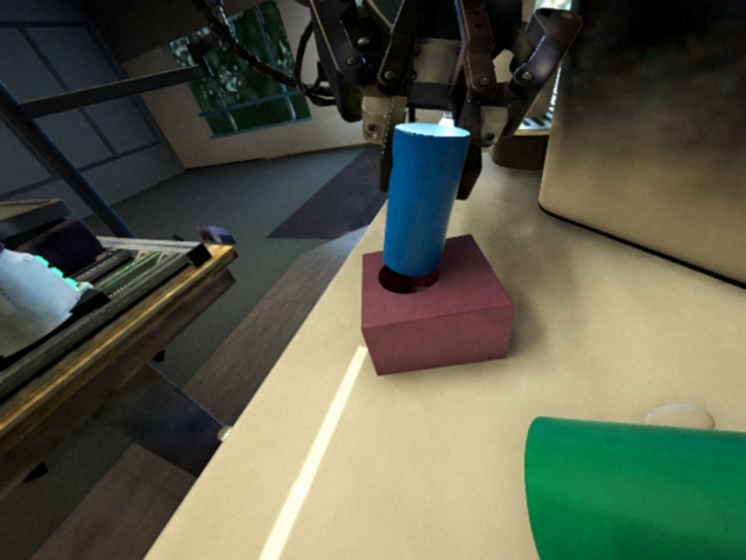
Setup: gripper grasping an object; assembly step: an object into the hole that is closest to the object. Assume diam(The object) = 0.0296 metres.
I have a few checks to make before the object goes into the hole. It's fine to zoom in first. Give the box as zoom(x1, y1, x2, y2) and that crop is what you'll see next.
zoom(190, 80, 490, 380)
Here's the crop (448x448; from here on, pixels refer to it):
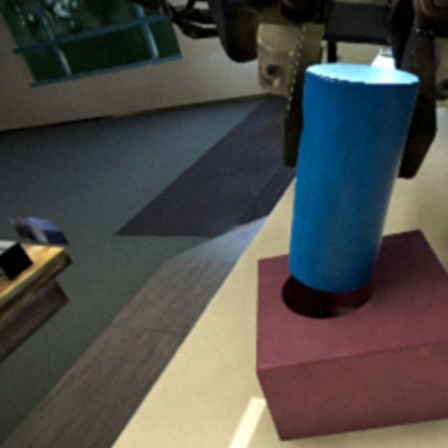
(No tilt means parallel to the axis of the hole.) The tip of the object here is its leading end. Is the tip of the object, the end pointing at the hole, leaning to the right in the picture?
No
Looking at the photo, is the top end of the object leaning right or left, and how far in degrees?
Right, 15°
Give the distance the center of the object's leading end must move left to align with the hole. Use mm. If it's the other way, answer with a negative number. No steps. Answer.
1.9
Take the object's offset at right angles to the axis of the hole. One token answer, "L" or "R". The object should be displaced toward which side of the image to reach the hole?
L
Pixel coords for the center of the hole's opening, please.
(327, 286)
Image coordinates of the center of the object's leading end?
(330, 268)
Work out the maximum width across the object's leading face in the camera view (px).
85 px
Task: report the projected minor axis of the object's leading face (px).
46 px
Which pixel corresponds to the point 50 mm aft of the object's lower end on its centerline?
(355, 116)
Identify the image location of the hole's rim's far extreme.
(323, 260)
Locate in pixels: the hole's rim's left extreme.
(281, 294)
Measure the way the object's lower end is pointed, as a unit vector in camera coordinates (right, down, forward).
[-0.06, 0.79, 0.61]
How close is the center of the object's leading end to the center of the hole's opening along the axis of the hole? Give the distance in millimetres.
6.2 mm
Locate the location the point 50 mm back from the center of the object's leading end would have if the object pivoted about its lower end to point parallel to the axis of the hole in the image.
(308, 121)
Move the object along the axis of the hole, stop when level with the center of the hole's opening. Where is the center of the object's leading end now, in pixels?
(332, 281)
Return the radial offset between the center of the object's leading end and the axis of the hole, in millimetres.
3.1 mm
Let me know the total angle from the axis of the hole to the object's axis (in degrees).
15 degrees
